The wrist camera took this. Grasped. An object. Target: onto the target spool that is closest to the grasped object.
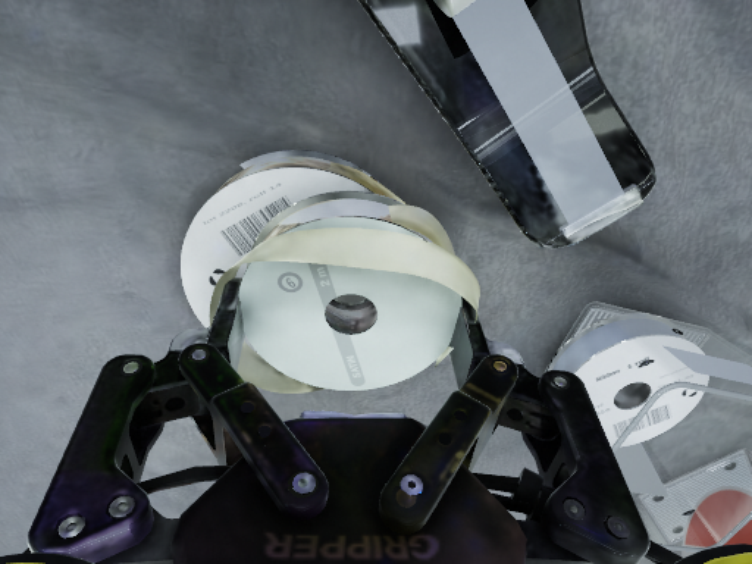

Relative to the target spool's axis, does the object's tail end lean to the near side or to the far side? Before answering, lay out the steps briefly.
If it were straight, the object would be seen about 32° from end-on
It's seen about 36° from end-on
Its tail end leans 36 - 32 = 4° to the far side, so its leading end points to the near side
Answer: far side

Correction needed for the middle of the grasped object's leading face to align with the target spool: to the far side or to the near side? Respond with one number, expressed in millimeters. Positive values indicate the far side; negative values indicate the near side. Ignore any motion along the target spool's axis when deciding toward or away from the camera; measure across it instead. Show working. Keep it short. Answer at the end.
Leading end at [350, 283], target spool at [301, 281]
Gap along the axis ≈ 10.8 mm
Pushed straight on, it lands at [349, 270]
Its miss has a component of 9.5 px to the near side
Scale that way ≈ 2.02 px/mm
Offset = 9.5 / 2.02 = 4.7 mm
Answer: 4.7

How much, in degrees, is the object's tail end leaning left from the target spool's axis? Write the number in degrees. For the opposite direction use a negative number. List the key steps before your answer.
Leading end at [350, 283]
30 mm back along its center line: [350, 333]
If it were straight, that would be at [355, 328]
The difference has a component of 4.8 px left
At about 2.8 px/mm, that's 4.8 / 2.8 = 1.7 mm
Its tail end leans asin(1.7 / 30) = 3° that way, so its leading end points right
Answer: 3

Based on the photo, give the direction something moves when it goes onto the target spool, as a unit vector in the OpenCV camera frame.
[-0.10, -0.52, 0.85]

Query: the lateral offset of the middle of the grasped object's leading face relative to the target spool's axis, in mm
20.9
